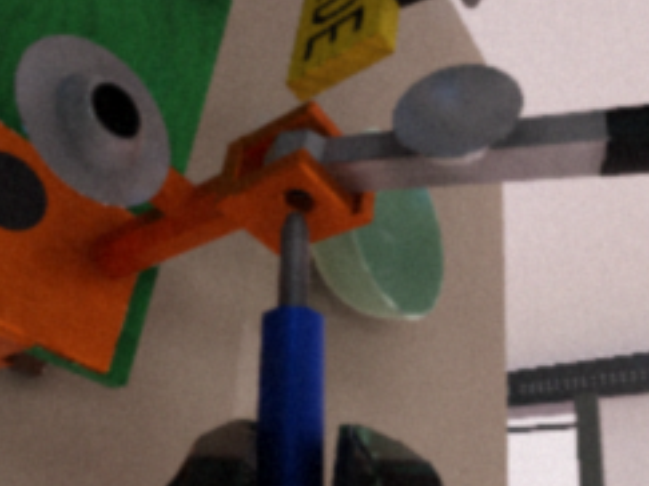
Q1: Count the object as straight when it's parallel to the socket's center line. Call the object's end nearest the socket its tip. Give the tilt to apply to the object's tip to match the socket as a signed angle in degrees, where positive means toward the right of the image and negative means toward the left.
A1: +8°
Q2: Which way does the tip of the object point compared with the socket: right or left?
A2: Left
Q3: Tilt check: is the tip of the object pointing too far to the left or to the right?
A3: left
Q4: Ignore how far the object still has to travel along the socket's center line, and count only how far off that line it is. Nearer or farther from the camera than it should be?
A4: nearer
